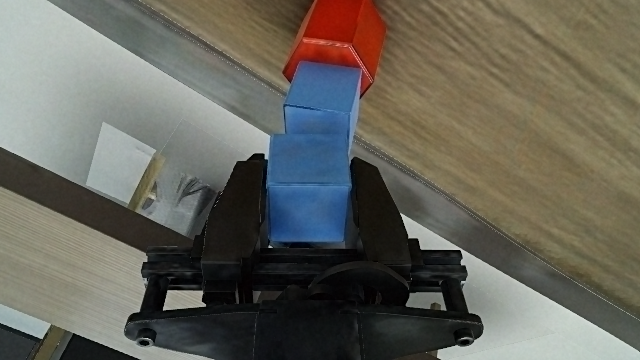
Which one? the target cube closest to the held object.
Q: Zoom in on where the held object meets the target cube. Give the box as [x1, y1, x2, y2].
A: [190, 80, 380, 270]
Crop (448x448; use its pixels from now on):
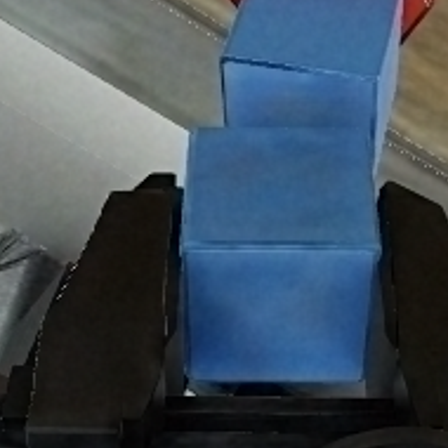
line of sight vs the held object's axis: 39°
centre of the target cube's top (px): [298, 128]
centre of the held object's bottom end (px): [277, 197]
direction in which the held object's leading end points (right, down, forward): [-0.03, -0.65, 0.76]
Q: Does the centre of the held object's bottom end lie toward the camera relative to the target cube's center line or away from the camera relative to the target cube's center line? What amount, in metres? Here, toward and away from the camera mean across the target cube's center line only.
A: away, 0.0004 m
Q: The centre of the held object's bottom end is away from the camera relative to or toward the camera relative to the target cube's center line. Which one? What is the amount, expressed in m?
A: away, 0.0004 m
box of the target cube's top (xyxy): [216, 54, 380, 196]
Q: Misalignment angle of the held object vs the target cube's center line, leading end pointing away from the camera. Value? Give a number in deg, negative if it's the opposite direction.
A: 13
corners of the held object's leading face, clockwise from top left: [188, 125], [368, 128], [357, 263], [193, 261]
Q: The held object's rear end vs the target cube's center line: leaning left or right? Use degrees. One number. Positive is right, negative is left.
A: 11
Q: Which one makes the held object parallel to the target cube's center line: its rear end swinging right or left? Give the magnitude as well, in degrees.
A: left, 11°
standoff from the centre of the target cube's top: 0.0163 m
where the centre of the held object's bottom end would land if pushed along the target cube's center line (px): [297, 130]
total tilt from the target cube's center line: 17°
